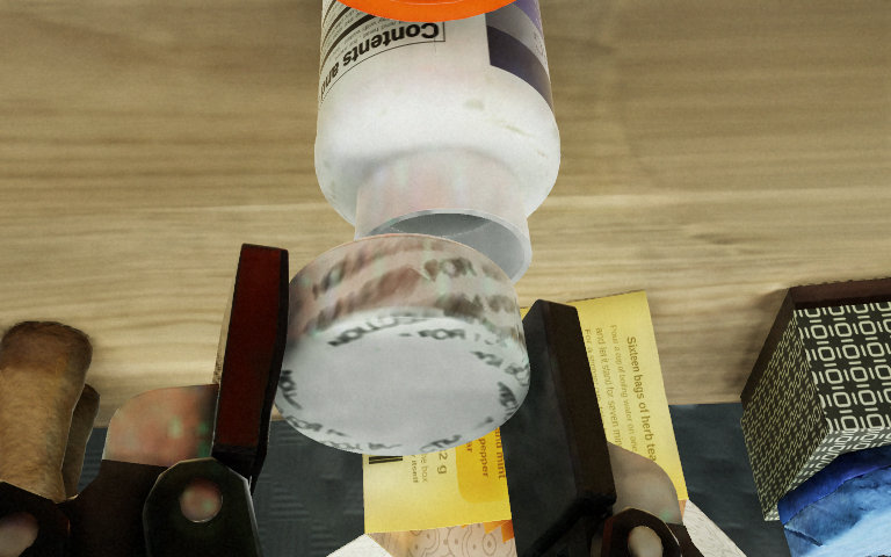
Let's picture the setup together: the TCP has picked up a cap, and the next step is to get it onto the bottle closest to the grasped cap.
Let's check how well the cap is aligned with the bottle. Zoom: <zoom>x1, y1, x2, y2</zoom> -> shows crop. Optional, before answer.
<zoom>190, 30, 670, 510</zoom>
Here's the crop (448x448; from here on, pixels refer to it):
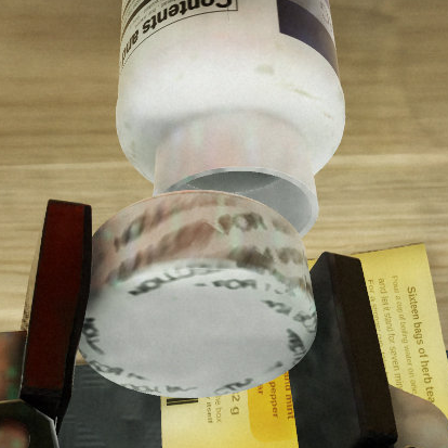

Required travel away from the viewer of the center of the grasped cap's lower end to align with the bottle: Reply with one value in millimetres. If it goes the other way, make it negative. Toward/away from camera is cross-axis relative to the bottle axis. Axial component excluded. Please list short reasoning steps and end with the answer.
Leading end at (196, 260), bottle at (235, 217)
Gap along the axis ≈ 10.5 mm
Pushed straight on, it lands at (195, 210)
Its miss has a component of 7.5 px toward the viewer
Scale that way ≈ 2.98 px/mm
Offset = 7.5 / 2.98 = 2.5 mm
Answer: +2.5

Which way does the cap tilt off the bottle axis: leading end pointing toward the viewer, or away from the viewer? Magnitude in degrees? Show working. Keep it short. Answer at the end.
Leading end at (196, 260)
10 mm back along its center line: (197, 307)
If it were straight, that would be at (197, 311)
The difference has a component of 4.0 px toward the viewer
At about 2.67 px/mm, that's 4.0 / 2.67 = 1.5 mm
Its tail end leans asin(1.5 / 10) = 9° that way, so its leading end points away from the viewer
Answer: away, 9 deg

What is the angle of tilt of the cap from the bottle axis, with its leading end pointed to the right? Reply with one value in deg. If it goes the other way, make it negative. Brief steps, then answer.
Leading end at (196, 260)
10 mm back along its center line: (197, 307)
If it were straight, that would be at (197, 311)
The difference has a component of 0.7 px to the right
At about 5.92 px/mm, that's 0.7 / 5.92 = 0.1 mm
Its tail end leans asin(0.1 / 10) = 1° that way, so its leading end points to the left
Answer: -1
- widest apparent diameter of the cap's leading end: 219 px
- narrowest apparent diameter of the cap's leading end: 137 px
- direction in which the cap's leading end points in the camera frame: [-0.06, -0.76, 0.65]
